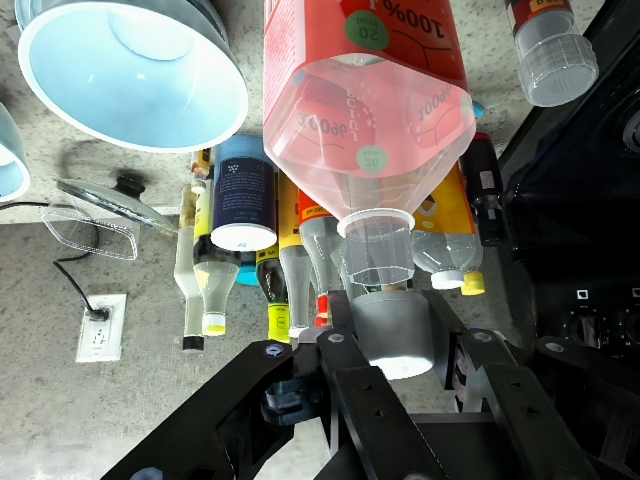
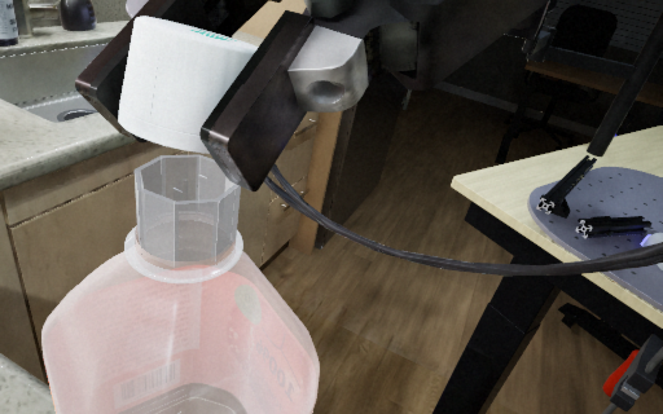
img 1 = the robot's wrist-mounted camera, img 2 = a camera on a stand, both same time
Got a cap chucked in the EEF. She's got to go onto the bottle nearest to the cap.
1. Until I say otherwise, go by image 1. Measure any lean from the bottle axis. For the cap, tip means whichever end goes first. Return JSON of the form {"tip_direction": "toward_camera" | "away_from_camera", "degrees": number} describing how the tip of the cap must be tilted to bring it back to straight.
{"tip_direction": "toward_camera", "degrees": 11.4}
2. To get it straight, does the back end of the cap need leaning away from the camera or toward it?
Away from the camera
